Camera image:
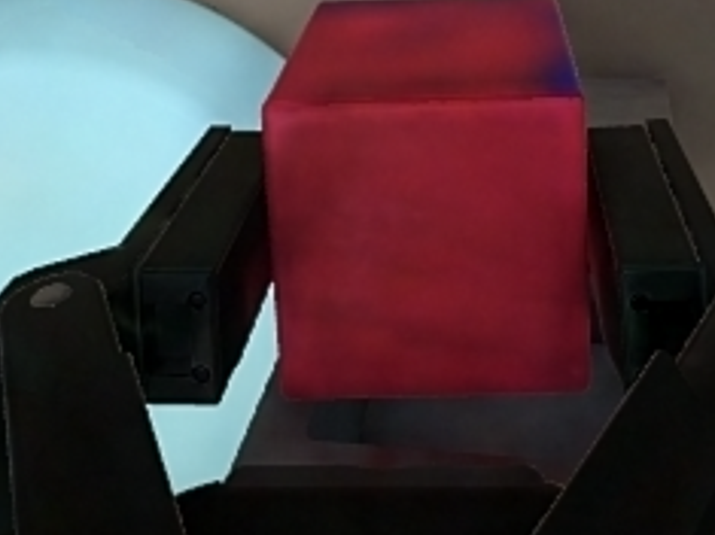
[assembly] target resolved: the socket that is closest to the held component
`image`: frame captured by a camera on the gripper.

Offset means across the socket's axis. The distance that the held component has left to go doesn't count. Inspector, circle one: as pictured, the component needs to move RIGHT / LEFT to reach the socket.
Right
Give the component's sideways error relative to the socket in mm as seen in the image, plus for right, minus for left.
-7.8 mm
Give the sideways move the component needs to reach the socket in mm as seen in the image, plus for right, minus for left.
+7.8 mm
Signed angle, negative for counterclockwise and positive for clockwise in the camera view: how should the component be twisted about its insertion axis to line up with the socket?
7°
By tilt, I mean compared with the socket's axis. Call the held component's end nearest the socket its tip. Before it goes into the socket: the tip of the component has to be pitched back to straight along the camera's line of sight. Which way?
Away from the lens
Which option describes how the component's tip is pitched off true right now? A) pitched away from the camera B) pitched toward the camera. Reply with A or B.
B
